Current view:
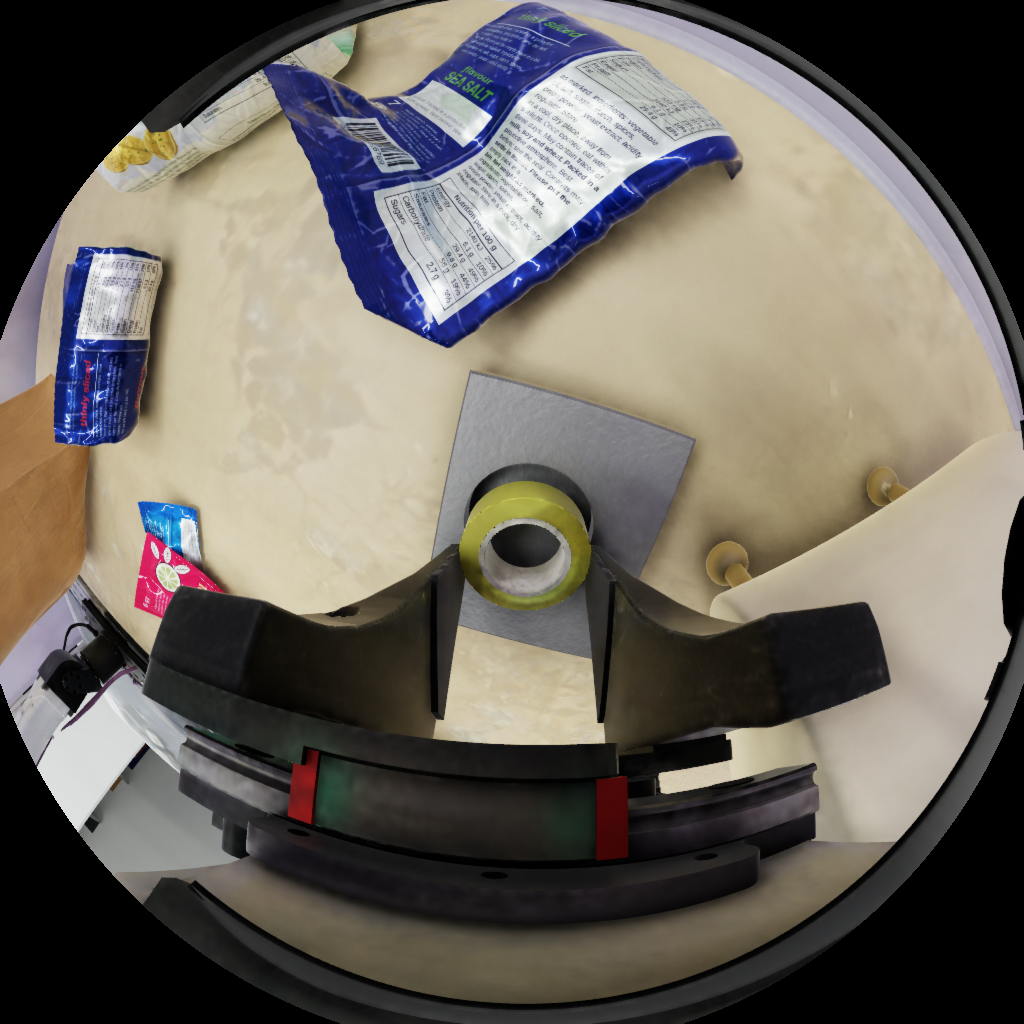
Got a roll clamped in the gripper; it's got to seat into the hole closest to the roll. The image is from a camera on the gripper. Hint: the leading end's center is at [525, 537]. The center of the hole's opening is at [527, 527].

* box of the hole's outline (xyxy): [463, 463, 593, 582]
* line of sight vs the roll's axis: 29 deg

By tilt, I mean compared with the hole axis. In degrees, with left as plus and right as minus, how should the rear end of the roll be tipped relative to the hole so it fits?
+4°

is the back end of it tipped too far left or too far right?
right

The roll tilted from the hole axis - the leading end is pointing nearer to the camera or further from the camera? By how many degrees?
nearer, 3 deg

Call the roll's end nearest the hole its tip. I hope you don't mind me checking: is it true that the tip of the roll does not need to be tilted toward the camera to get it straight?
Yes

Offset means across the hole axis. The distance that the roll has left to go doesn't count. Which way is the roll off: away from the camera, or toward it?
away
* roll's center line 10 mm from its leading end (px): [525, 550]
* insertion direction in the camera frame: [0.11, -0.37, 0.92]
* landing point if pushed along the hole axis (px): [526, 534]
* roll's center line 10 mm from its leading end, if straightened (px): [523, 548]
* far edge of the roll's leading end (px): [517, 585]
